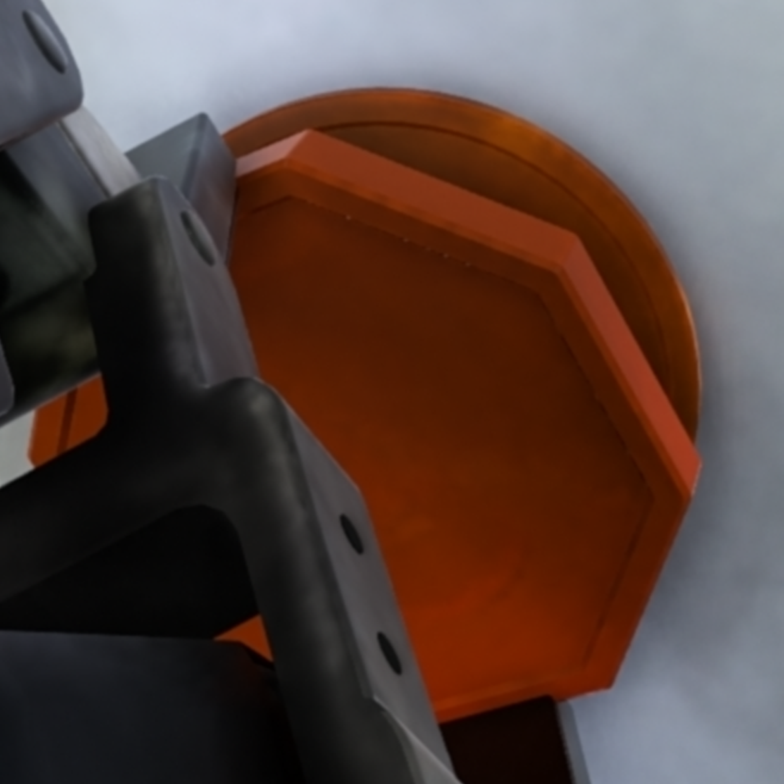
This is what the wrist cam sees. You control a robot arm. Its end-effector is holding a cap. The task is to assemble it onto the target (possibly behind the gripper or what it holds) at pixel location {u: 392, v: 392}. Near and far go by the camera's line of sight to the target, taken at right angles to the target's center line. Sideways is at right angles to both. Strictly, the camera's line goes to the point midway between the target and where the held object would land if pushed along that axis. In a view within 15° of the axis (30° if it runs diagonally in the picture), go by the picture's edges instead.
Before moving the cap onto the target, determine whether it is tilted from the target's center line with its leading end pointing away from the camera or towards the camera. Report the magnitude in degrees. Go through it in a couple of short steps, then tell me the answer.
Leading end at [367, 439]
10 mm back along its center line: [335, 496]
If it were straight, that would be at [345, 480]
The difference has a component of 19.6 px away from the camera
At about 9.33 px/mm, that's 19.6 / 9.33 = 2.1 mm
Its tail end leans asin(2.1 / 10) = 12° that way, so its leading end points towards the camera
Final answer: 12° towards
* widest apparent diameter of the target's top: 615 px
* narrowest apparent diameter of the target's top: 561 px
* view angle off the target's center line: 25°
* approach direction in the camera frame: [0.08, -0.29, 0.95]
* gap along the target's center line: 13.3 mm
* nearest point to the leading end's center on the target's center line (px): [366, 441]
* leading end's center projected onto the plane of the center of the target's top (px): [393, 389]
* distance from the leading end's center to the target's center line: 0.3 mm
